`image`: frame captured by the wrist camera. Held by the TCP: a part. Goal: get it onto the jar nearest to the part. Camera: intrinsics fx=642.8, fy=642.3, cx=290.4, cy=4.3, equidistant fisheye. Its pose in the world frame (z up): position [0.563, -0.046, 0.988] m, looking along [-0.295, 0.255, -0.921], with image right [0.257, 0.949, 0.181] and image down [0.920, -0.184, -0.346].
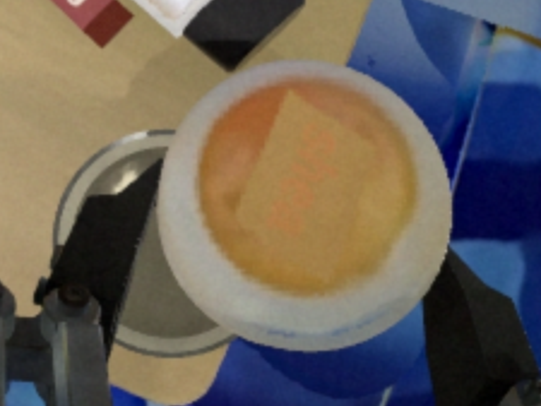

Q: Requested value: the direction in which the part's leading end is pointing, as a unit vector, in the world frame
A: [0.11, -0.08, -0.99]
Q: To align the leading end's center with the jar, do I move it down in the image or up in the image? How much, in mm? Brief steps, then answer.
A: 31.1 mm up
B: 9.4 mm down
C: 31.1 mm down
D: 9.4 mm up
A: Leading end at [298, 209], jar at [168, 244]
Gap along the axis ≈ 14.6 mm
Pushed straight on, it lands at [287, 212]
Its miss has a component of 34.9 px up in the image
Scale that way ≈ 3.72 px/mm
Offset = 34.9 / 3.72 = 9.4 mm
=> B
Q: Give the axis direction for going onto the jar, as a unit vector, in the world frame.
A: [0.00, 0.00, -1.00]
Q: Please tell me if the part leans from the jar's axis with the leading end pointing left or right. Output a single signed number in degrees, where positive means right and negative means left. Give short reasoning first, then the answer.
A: Leading end at [298, 209]
10 mm back along its center line: [308, 202]
If it were straight, that would be at [306, 208]
The difference has a component of 1.9 px right
At about 4.23 px/mm, that's 1.9 / 4.23 = 0.4 mm
Its tail end leans asin(0.4 / 10) = 2° that way, so its leading end points left
=> -2
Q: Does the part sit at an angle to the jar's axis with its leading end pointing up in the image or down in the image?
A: down
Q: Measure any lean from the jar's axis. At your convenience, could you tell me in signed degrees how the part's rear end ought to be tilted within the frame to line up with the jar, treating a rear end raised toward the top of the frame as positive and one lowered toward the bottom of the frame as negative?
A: -7°
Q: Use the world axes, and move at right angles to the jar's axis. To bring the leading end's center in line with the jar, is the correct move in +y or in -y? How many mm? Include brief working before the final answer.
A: Move right ≈ -31.5 mm, along [0.26, 0.97, 0.00]
Move down in the image ≈ 9.4 mm, along [0.97, -0.26, 0.00]
y: -31.5 × 0.97 + 9.4 × -0.26 = -33.0 mm
=> -y, 33.0 mm
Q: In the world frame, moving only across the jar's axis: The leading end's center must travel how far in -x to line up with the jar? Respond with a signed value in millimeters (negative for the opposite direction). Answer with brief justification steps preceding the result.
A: Move right ≈ -31.5 mm, along [0.26, 0.97, 0.00]
Move down in the image ≈ 9.4 mm, along [0.97, -0.26, 0.00]
x: -31.5 × 0.26 + 9.4 × 0.97 = 0.9 mm
=> -0.9
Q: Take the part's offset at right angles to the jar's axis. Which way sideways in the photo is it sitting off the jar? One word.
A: right
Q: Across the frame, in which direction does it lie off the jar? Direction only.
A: right
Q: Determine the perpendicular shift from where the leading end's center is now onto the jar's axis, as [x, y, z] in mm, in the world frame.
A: [0.8, -32.8, 0.0]
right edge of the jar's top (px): [286, 246]
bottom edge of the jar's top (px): [167, 358]
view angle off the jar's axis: 1°
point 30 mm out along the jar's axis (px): [168, 246]
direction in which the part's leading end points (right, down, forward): [-0.22, 0.46, 0.86]
